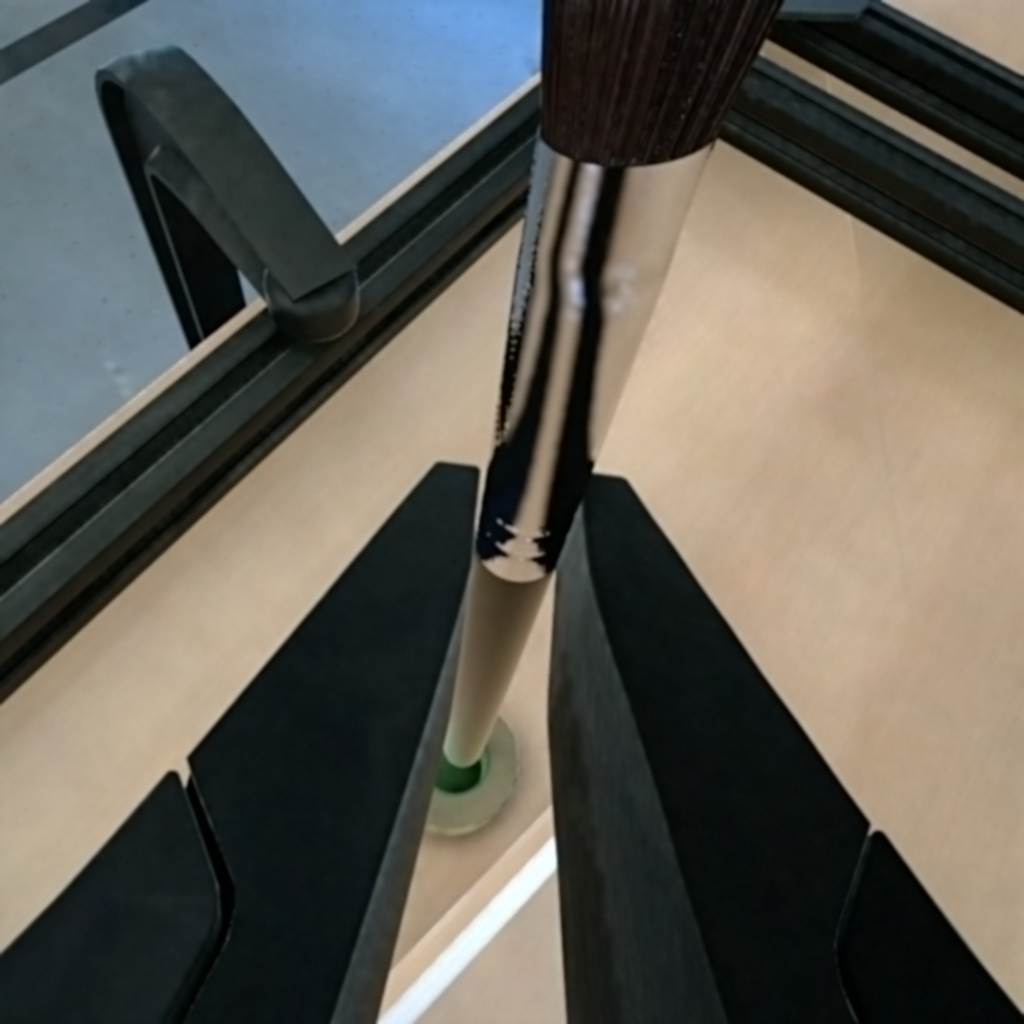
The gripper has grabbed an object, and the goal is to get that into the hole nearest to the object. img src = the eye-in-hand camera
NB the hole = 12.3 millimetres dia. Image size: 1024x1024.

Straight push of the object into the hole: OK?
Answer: Yes. It's lined up and straight, so guide it straight in.
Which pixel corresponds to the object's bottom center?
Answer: [462, 749]
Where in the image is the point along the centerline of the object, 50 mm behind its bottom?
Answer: [486, 663]
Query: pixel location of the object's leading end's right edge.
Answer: [480, 749]
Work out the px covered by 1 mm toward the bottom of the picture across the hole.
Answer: 5.3
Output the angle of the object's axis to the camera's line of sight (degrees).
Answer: 12 degrees
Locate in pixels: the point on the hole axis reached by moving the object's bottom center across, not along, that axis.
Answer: [460, 746]
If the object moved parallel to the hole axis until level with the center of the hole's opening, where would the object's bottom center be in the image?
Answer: [457, 763]
